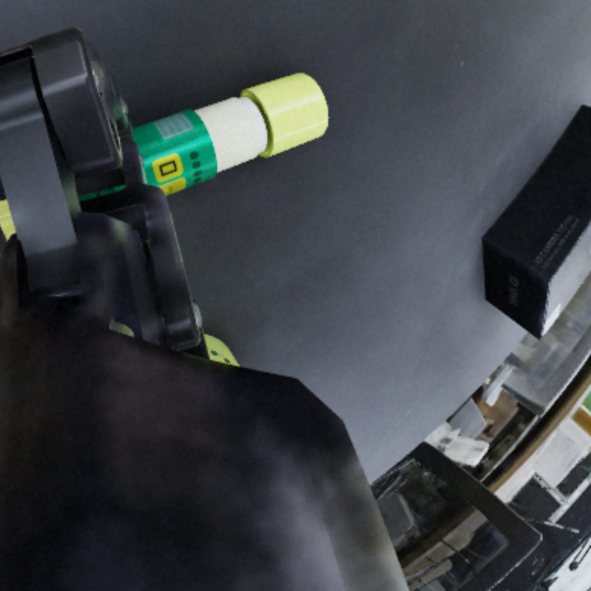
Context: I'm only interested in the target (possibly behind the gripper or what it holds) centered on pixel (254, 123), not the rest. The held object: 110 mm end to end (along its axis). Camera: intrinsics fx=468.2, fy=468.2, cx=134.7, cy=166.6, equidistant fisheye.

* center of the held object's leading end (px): (252, 124)
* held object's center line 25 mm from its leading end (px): (200, 143)
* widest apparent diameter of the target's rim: 64 px
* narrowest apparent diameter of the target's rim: 26 px
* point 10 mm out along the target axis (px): (234, 130)
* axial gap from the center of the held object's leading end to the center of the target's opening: 0.18 cm
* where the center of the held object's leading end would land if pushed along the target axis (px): (256, 123)
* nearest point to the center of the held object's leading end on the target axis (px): (251, 125)
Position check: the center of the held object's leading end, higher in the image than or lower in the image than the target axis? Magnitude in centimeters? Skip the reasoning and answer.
0.01 cm higher
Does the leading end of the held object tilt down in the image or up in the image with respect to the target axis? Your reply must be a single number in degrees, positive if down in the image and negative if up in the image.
-1
